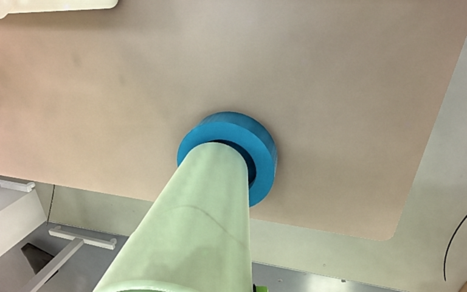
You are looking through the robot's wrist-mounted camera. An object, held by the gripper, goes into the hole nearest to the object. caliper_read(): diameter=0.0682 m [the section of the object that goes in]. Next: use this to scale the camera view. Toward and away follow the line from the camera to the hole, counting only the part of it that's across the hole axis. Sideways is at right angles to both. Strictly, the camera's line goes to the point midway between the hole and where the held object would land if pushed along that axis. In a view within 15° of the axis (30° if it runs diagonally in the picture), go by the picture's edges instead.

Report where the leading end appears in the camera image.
(215, 170)
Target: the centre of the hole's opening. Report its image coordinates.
(223, 169)
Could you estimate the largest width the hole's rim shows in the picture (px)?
66
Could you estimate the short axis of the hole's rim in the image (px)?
55
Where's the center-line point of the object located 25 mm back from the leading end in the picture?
(211, 184)
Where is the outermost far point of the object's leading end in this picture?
(203, 192)
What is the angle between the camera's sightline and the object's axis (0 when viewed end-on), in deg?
34
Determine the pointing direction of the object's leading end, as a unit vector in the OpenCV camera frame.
[0.09, -0.46, 0.89]
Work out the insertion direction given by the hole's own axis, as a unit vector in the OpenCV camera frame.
[0.23, -0.42, 0.88]
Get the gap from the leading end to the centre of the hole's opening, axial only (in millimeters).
6.3
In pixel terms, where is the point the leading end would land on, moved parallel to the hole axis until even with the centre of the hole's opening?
(217, 167)
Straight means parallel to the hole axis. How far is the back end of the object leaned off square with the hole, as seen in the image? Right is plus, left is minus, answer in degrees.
8°
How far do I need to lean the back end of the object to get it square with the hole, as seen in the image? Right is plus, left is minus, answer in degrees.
-8°
